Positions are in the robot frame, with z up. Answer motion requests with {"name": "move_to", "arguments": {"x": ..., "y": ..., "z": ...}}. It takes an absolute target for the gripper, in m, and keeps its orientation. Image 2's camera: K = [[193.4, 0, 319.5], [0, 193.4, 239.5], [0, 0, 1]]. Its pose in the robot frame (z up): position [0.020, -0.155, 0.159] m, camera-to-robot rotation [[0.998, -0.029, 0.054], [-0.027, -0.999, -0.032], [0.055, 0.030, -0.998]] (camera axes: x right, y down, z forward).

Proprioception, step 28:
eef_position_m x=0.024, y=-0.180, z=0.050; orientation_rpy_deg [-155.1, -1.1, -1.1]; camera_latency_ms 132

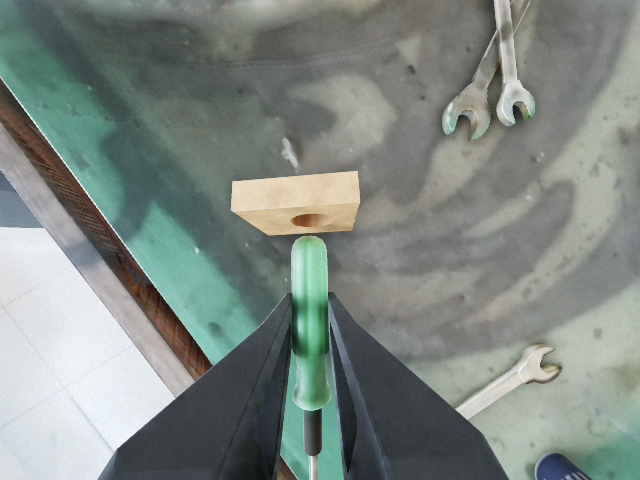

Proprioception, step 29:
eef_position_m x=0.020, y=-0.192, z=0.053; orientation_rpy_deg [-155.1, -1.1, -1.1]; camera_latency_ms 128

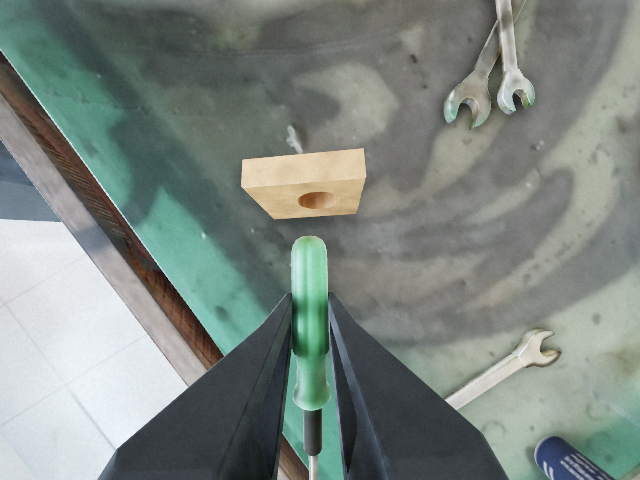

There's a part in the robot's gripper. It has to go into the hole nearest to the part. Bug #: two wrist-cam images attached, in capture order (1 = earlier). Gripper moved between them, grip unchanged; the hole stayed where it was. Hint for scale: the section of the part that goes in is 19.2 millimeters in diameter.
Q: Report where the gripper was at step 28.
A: x=0.024, y=-0.180, z=0.050
